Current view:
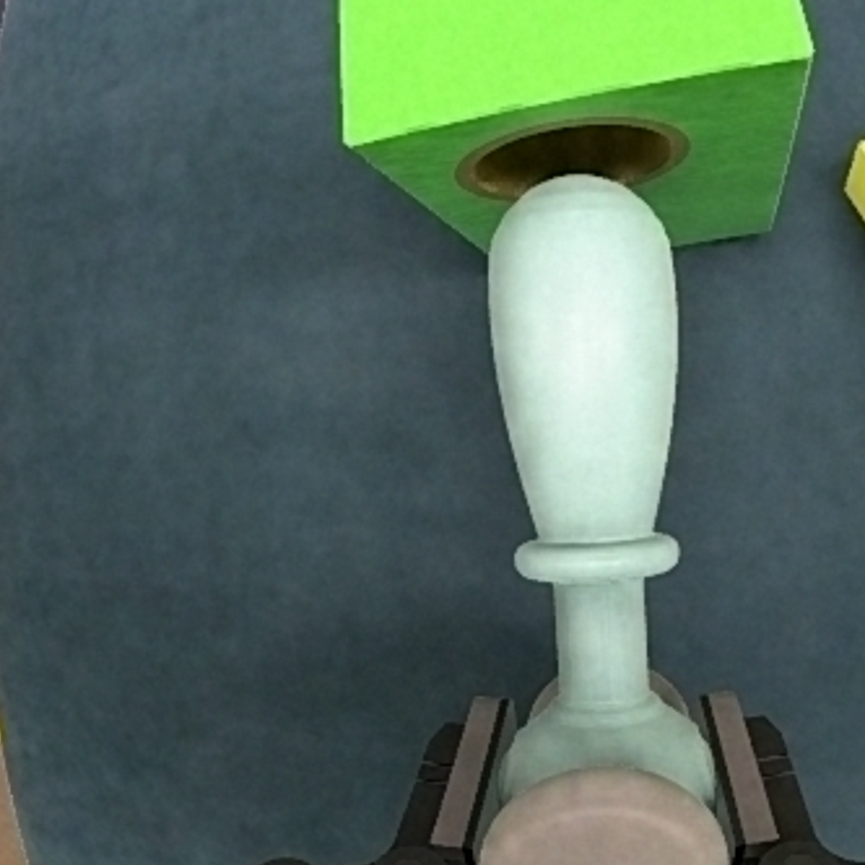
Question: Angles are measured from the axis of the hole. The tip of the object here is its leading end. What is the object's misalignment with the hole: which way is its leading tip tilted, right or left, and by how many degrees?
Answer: Right, 4.0 degrees
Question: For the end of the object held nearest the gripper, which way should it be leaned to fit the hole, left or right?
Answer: right
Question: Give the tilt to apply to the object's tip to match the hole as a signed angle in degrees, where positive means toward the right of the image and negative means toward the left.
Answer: -4.0°
